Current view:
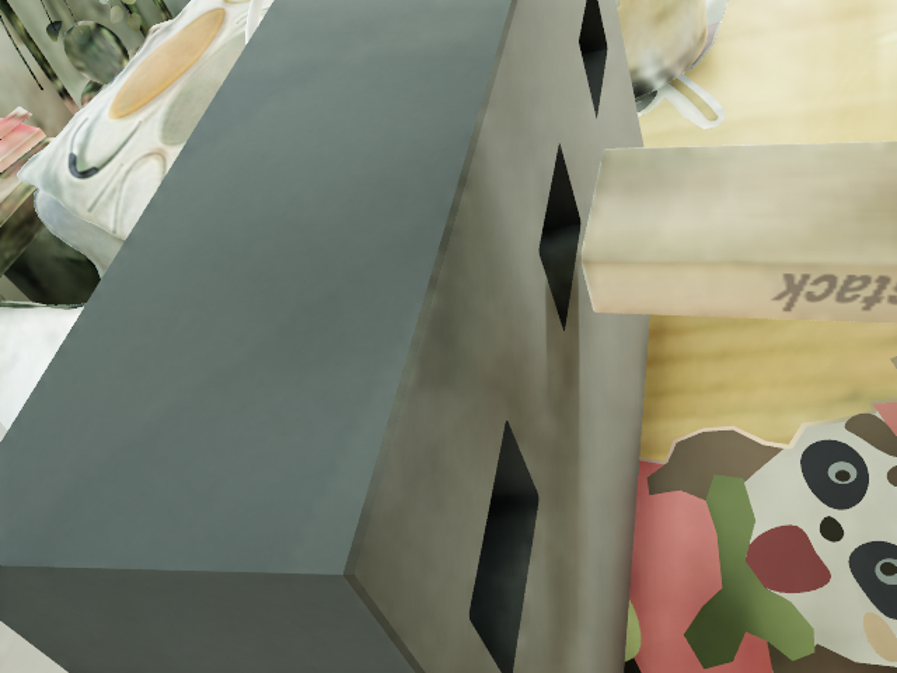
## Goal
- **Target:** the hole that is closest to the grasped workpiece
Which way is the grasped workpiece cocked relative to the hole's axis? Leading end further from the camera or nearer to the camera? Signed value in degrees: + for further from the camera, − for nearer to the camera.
+1

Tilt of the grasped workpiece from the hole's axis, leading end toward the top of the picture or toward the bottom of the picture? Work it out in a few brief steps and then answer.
Leading end at [597, 230]
30 mm back along its center line: [792, 231]
If it were straight, that would be at [792, 209]
The difference has a component of 21.2 px toward the bottom of the picture
At about 6.58 px/mm, that's 21.2 / 6.58 = 3.2 mm
Its back end leans asin(3.2 / 30) = 6° that way, so its leading end points toward the top of the picture
Final answer: up

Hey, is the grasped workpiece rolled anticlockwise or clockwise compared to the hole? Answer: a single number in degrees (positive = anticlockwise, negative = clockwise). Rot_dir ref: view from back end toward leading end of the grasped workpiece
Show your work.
Across its leading end, its midline runs from [586, 287] to [608, 177]
Matched to the hole, that would run from [584, 280] to [609, 184]
So it's rolled about 8° anticlockwise
Final answer: +8

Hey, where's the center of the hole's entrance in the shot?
[561, 235]

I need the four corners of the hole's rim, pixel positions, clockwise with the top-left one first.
[559, 140], [581, 222], [564, 333], [538, 251]

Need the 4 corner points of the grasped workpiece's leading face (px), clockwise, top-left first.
[602, 146], [614, 205], [592, 314], [578, 258]

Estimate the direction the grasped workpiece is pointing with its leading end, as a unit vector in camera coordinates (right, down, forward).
[-0.93, -0.05, 0.36]

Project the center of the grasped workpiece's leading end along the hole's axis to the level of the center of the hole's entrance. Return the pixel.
[561, 234]
